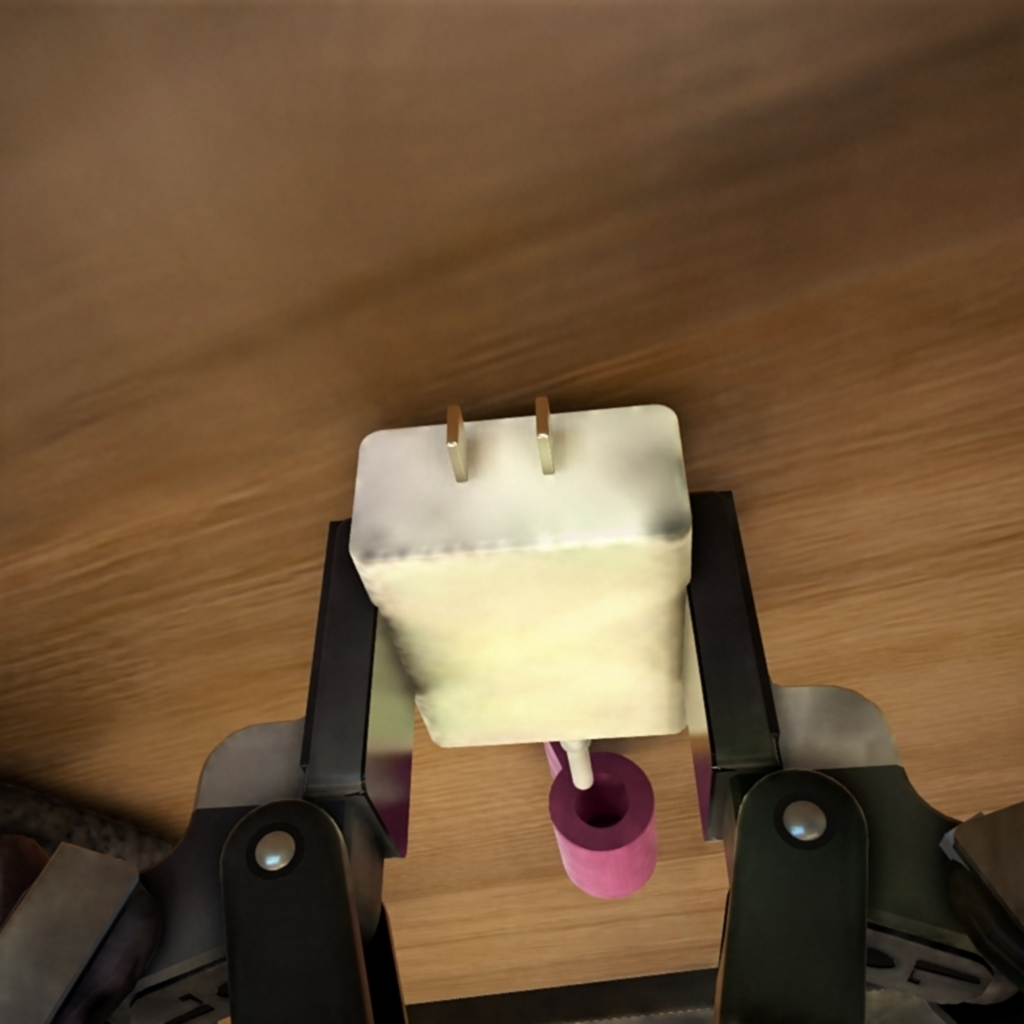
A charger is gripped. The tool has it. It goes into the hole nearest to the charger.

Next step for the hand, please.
Shift the charger 2.5 mm to the right and 2.3 mm toward the viewer. Then guide it straight in.
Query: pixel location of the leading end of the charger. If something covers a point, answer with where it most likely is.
(583, 779)
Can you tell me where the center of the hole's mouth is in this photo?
(601, 799)
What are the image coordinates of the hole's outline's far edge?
(596, 773)
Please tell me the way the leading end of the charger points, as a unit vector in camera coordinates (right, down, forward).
[0.13, 0.61, 0.79]
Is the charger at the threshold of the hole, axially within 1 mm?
No
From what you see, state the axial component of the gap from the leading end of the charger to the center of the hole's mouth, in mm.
4.8 mm
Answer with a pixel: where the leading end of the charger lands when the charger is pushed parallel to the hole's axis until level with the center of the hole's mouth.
(585, 790)
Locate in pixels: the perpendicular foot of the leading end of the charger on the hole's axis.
(599, 789)
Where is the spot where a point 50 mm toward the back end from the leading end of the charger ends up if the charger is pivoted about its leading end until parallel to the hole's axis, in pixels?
(555, 637)
